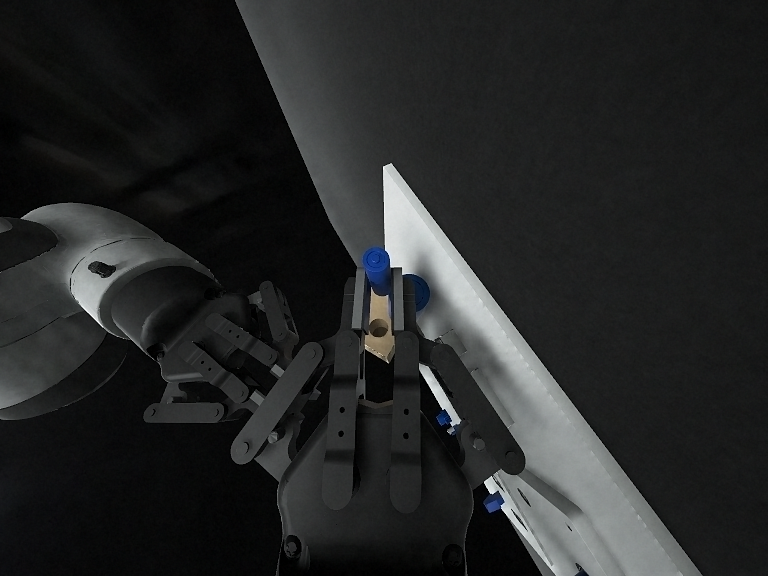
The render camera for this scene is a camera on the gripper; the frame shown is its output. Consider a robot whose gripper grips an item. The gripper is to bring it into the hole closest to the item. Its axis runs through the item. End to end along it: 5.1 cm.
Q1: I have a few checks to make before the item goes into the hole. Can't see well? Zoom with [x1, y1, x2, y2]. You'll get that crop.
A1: [280, 230, 430, 380]
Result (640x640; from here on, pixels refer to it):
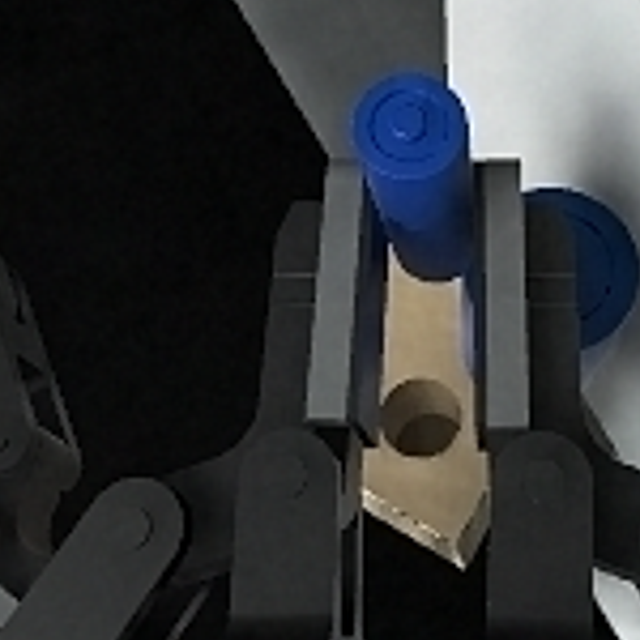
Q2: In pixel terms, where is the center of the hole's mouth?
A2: (420, 417)
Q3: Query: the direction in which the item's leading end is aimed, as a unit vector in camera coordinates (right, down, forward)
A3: [0.06, 0.29, 0.96]
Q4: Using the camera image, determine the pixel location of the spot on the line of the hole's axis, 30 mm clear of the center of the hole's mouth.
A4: (407, 377)
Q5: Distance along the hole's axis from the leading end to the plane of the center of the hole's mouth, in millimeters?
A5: Can't tell exactly from this far: about 61 to 85 mm. A closer look would help.
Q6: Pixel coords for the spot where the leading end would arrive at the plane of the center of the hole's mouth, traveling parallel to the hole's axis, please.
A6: (460, 383)
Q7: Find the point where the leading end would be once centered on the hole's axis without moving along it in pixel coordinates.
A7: (378, 290)
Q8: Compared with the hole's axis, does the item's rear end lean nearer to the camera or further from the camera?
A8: Nearer
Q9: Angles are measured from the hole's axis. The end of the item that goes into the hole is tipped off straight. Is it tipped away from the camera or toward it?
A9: away
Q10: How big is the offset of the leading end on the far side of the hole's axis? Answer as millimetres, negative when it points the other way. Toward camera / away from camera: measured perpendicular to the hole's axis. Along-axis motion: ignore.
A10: 5.6
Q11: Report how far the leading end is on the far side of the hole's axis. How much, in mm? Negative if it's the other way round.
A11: 5.6
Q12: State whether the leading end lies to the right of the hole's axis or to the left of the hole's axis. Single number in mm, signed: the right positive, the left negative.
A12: 11.3
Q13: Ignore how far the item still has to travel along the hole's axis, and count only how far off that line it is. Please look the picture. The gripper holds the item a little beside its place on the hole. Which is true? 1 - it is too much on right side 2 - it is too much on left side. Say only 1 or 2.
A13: 1
